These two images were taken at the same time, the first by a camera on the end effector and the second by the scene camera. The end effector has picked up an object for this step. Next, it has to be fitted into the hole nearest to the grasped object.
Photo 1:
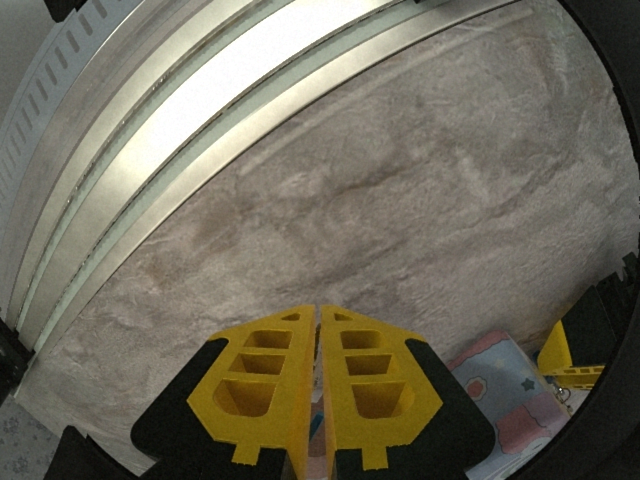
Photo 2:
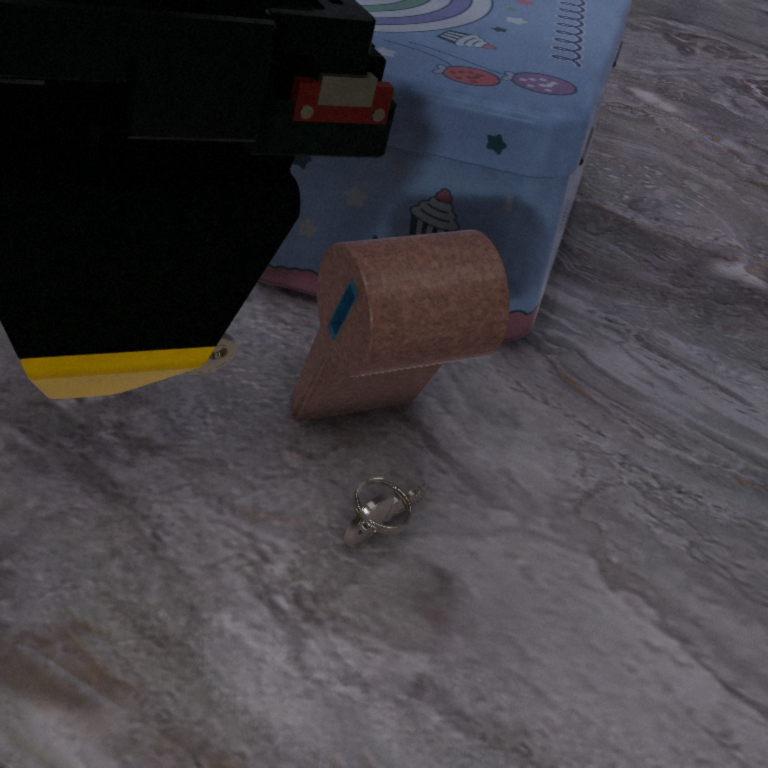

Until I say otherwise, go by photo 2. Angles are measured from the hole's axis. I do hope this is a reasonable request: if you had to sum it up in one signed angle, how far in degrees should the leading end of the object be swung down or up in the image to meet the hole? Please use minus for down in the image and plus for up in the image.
-8°
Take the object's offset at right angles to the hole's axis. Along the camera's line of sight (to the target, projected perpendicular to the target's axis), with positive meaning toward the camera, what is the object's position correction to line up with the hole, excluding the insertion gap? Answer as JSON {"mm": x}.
{"mm": 3.8}
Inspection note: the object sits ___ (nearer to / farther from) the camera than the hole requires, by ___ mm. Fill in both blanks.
Farther from, 3.8 mm
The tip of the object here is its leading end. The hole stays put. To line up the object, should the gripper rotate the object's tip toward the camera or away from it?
Rotate the tip 13° away from the camera.
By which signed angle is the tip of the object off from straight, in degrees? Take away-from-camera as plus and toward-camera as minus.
-13°
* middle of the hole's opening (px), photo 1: [312, 428]
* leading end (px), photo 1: [312, 389]
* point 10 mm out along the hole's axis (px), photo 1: [312, 418]
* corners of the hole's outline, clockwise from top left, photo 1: [316, 413], [324, 416], [308, 444], [300, 440]
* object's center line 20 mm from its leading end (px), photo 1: [317, 350]
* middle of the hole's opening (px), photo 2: [342, 310]
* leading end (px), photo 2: [235, 344]
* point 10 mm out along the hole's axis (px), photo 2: [301, 315]
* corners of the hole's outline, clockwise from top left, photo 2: [349, 283], [355, 298], [335, 336], [330, 322]
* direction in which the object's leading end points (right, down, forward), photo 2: [0.94, -0.27, 0.18]
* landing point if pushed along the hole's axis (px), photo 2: [338, 330]
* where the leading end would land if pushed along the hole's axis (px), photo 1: [313, 418]
